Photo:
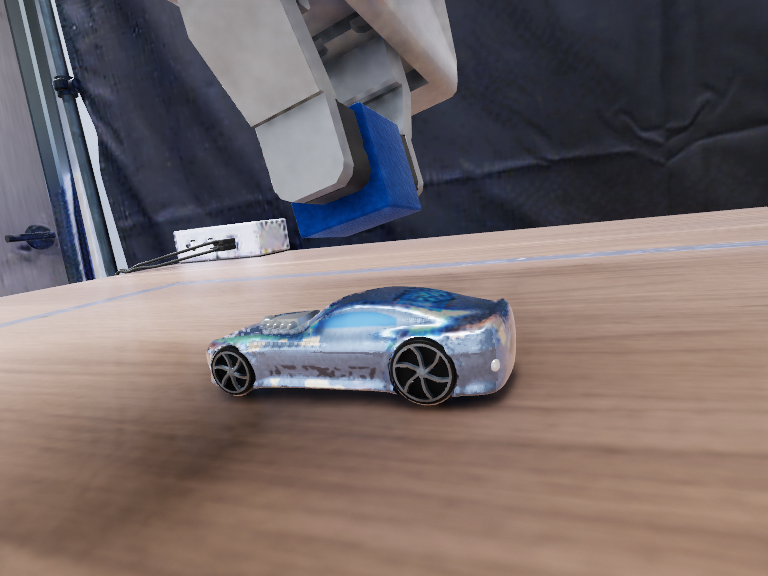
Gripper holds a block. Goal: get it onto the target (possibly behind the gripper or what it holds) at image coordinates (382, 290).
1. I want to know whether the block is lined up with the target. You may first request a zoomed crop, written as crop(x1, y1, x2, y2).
crop(240, 120, 460, 340)
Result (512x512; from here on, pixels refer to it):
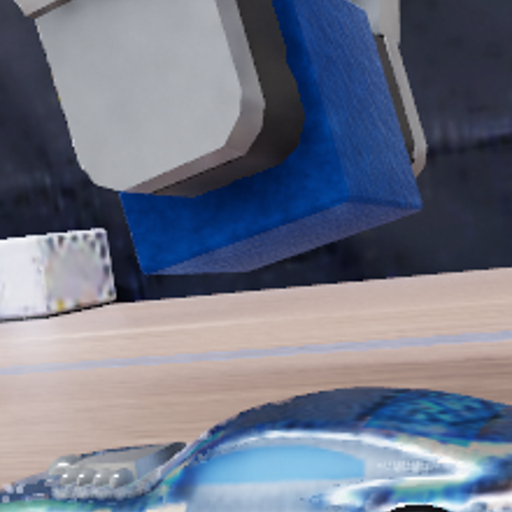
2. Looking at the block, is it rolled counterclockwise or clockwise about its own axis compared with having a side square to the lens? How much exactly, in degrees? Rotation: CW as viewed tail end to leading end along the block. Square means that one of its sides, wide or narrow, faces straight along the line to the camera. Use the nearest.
23° clockwise
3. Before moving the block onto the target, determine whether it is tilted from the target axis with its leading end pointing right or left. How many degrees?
9° right
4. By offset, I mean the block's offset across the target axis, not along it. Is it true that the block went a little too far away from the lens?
Yes
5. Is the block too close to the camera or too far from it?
Too far
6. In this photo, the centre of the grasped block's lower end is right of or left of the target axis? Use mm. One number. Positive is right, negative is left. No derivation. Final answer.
-2.2
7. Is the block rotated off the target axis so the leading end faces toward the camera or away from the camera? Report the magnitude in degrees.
9° toward
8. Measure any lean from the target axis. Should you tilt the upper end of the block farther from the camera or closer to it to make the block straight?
closer
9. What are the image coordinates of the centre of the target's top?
[330, 397]
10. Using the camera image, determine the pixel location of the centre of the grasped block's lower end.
[290, 241]
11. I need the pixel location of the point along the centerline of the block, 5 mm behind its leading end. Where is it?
[278, 198]
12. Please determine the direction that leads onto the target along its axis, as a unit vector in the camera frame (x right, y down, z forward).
[0.12, 0.98, 0.16]
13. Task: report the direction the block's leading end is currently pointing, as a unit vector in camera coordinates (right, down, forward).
[0.28, 0.96, 0.01]
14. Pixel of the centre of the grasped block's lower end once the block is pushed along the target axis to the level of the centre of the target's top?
[307, 376]
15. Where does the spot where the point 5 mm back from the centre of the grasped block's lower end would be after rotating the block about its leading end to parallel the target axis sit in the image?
[285, 196]
